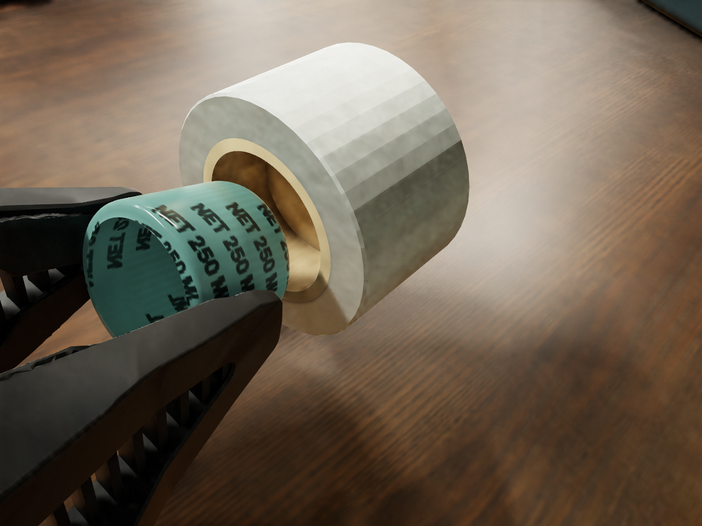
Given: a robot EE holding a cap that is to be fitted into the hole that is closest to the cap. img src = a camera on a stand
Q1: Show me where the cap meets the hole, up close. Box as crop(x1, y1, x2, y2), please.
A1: crop(90, 90, 380, 380)
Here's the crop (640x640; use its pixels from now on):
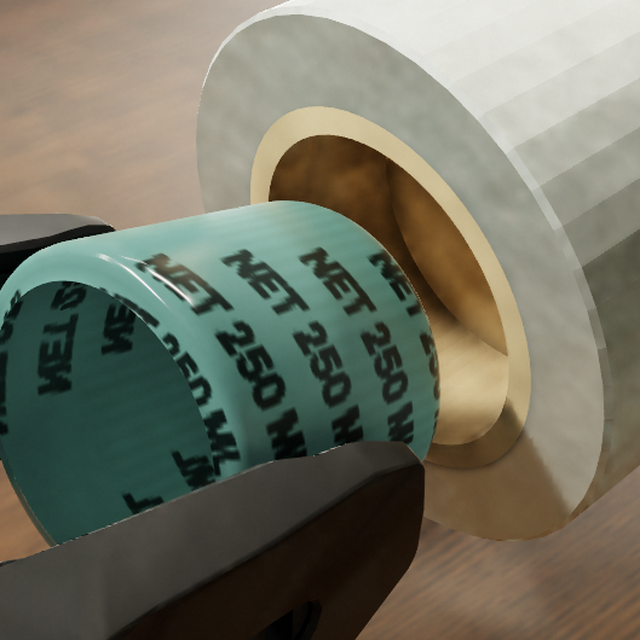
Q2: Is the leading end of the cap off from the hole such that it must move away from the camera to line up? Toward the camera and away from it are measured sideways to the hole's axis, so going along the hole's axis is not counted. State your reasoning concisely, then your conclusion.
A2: Leading end at (327,352), hole at (382,296)
Gap along the axis ≈ 6.5 mm
Pushed straight in, it lands at (374,323)
Its miss has a component of 20.3 px away from the camera
Scale that way ≈ 5.13 px/mm
Offset = 20.3 / 5.13 = 4.0 mm
Answer: No
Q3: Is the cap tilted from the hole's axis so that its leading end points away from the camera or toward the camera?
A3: Away
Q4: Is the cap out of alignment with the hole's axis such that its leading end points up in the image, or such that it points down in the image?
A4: Down
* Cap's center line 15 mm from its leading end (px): (216,395)
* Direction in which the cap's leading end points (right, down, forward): [0.54, -0.28, 0.80]
